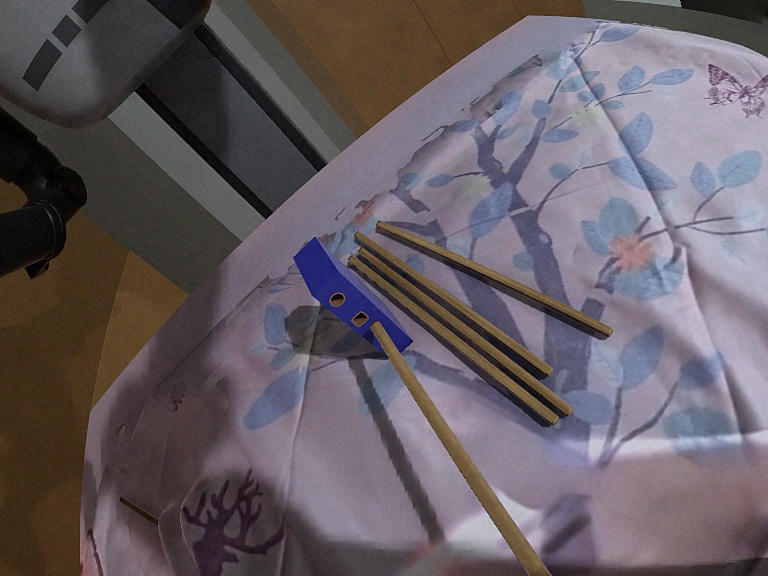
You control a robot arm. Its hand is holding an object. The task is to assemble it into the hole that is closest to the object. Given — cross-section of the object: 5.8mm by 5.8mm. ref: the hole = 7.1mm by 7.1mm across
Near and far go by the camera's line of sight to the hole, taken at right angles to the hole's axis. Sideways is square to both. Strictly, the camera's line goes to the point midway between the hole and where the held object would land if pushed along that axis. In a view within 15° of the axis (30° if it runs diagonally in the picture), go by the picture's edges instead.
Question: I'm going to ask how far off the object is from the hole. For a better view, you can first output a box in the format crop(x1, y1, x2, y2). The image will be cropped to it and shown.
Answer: crop(330, 280, 430, 380)
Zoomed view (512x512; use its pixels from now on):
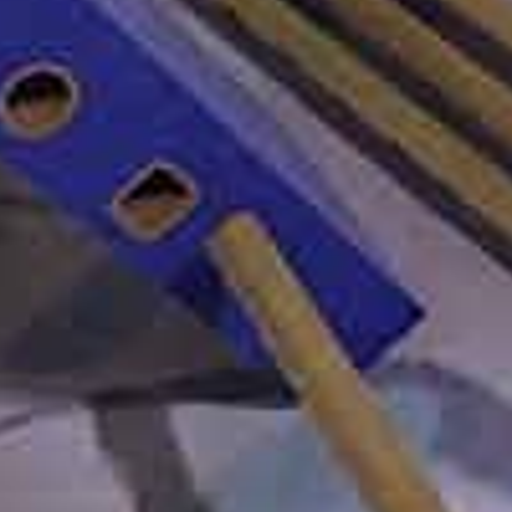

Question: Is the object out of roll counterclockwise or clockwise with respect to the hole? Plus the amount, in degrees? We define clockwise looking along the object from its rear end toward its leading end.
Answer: Hard to tell from this view: probably between 28° clockwise and 2° counterclockwise. I'd look again from closer, or from another side.

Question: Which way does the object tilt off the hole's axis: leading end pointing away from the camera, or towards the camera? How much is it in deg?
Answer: 4° away

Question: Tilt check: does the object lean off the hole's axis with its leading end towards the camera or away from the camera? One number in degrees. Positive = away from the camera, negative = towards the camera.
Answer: 4

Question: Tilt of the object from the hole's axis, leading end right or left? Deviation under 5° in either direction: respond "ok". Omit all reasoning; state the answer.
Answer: ok

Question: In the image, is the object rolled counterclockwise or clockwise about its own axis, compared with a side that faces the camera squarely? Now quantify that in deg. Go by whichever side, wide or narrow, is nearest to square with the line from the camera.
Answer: Can't tell exactly from this view: somewhere between 22° clockwise and 8° counterclockwise. A closer look or another angle would help.

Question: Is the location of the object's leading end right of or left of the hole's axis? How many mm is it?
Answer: 4.9 mm right

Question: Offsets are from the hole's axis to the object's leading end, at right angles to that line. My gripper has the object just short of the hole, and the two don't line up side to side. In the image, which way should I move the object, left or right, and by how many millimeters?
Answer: Left, 4.9 mm

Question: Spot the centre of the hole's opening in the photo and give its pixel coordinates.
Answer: (154, 201)

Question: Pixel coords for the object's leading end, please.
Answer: (230, 230)

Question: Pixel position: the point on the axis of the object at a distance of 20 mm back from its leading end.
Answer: (302, 344)

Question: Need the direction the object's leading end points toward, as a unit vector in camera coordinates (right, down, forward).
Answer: [-0.36, -0.47, 0.81]

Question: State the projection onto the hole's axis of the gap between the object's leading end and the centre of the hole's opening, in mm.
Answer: 9.8

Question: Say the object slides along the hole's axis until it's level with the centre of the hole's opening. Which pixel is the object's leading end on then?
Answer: (194, 178)
